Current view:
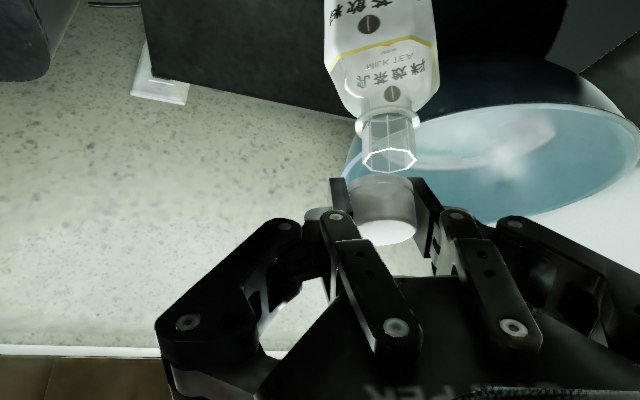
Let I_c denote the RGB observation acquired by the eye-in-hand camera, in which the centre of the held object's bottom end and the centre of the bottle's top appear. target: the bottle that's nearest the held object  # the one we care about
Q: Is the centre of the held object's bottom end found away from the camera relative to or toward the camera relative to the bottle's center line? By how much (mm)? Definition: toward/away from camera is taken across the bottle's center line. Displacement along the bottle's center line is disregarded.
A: toward, 7.4 mm

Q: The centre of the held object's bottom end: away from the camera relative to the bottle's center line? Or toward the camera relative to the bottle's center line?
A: toward

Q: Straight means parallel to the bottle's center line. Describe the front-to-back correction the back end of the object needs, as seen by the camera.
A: Leaning away from the camera

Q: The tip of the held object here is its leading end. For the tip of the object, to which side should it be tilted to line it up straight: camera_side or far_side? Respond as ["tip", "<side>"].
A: ["tip", "camera_side"]
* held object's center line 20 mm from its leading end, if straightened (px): (379, 231)

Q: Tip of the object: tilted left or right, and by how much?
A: Left by 3°
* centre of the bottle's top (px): (389, 161)
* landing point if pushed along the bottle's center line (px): (376, 155)
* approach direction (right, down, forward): [0.03, -0.92, 0.39]
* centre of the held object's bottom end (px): (377, 189)
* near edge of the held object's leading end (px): (376, 172)
